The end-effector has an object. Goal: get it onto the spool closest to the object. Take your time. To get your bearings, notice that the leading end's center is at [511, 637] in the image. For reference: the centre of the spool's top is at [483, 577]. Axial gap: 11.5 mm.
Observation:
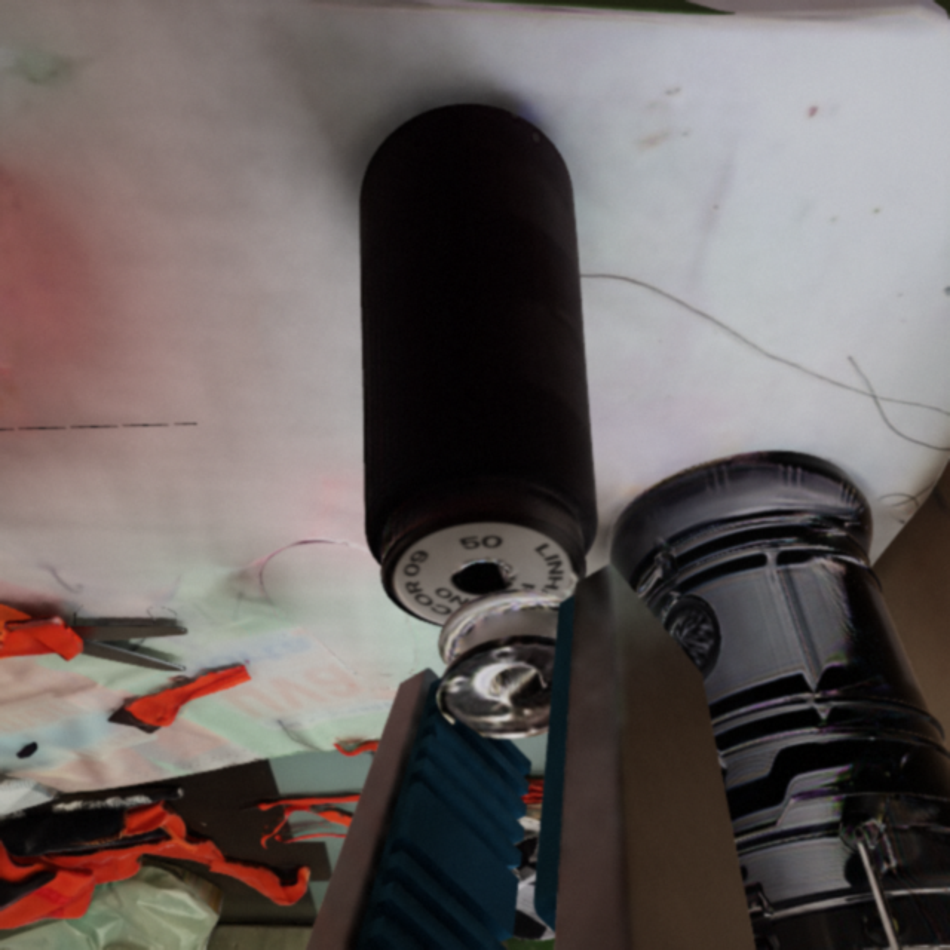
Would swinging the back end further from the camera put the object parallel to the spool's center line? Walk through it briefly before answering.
If it were straight, the object would be seen about 60° from end-on
It's seen about 52° from end-on
Its back end leans 60 - 52 = 8° nearer to the camera, so its leading end points further from the camera
Final answer: Yes
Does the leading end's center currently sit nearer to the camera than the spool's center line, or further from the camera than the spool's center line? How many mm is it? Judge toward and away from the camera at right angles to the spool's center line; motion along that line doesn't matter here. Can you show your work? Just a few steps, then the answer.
Leading end at [511, 637], spool at [483, 577]
Gap along the axis ≈ 11.5 mm
Pushed straight on, it lands at [507, 571]
Its miss has a component of 4.8 px nearer to the camera
Scale that way ≈ 3.74 px/mm
Offset = 4.8 / 3.74 = 1.3 mm
Final answer: 1.3 mm nearer
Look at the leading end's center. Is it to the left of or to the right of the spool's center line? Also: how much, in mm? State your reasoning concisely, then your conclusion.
Leading end at [511, 637], spool at [483, 577]
Gap along the axis ≈ 11.5 mm
Pushed straight on, it lands at [507, 571]
Its miss has a component of 23.8 px to the right
Scale that way ≈ 6.5 px/mm
Offset = 23.8 / 6.5 = 3.7 mm
Final answer: 3.7 mm right
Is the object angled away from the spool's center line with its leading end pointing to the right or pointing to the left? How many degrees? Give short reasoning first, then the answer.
Leading end at [511, 637]
10 mm back along its center line: [518, 696]
If it were straight, that would be at [514, 701]
The difference has a component of 4.2 px to the right
At about 7.4 px/mm, that's 4.2 / 7.4 = 0.6 mm
Its back end leans asin(0.6 / 10) = 3° that way, so its leading end points to the left
Final answer: 3 degrees left
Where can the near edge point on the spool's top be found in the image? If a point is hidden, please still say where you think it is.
[479, 512]
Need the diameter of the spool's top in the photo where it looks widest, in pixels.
206
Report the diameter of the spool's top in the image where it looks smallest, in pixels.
118
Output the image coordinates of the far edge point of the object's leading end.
[512, 680]
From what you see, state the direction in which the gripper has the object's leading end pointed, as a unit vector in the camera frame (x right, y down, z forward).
[-0.07, -0.65, 0.76]
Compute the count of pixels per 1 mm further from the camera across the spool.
3.7
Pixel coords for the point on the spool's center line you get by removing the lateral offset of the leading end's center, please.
[485, 642]
